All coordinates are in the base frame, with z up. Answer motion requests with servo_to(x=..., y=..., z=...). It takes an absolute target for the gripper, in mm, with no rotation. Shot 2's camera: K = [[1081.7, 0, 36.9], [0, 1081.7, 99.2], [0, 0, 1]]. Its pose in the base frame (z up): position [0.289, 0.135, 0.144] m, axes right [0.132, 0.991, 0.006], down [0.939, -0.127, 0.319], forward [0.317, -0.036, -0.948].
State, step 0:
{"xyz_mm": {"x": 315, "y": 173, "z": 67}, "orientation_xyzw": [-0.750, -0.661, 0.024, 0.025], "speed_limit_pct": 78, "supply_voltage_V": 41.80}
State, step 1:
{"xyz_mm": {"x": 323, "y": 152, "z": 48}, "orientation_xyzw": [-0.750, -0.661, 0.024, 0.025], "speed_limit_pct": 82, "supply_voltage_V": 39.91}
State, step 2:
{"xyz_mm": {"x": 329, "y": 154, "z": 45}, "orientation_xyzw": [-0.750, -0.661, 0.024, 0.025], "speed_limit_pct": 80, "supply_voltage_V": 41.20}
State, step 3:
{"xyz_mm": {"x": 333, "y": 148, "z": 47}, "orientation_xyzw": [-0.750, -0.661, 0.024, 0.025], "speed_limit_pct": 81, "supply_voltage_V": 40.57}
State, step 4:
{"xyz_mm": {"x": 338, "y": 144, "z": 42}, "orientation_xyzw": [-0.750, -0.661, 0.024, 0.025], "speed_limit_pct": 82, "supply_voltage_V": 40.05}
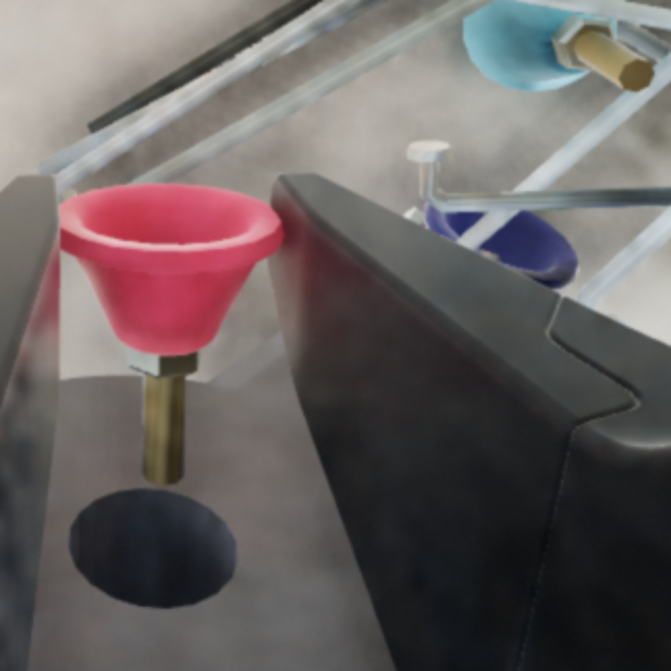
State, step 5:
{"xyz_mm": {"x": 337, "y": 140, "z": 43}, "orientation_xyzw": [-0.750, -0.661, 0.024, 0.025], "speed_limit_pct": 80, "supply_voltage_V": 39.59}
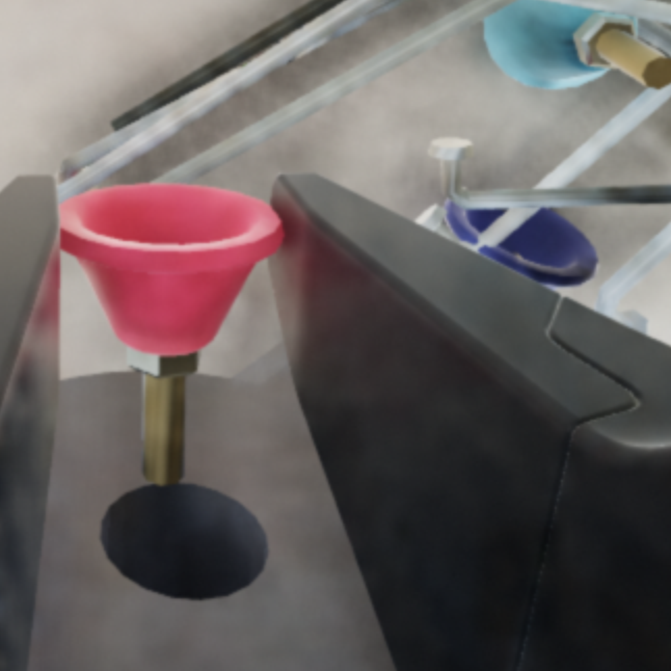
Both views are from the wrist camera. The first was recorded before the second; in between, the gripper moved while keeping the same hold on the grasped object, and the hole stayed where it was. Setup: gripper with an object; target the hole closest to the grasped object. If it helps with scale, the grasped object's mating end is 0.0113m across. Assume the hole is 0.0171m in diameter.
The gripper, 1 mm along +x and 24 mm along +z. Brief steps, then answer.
Now at {"x": 337, "y": 140, "z": 43}
Move by {"x": 1, "y": 0, "z": 24}
x: 337 + 1 = 338
y: 140 + 0 = 140
z: 43 + 24 = 67
Final answer: servo_to(x=338, y=140, z=67)
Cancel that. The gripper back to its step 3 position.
servo_to(x=333, y=148, z=47)
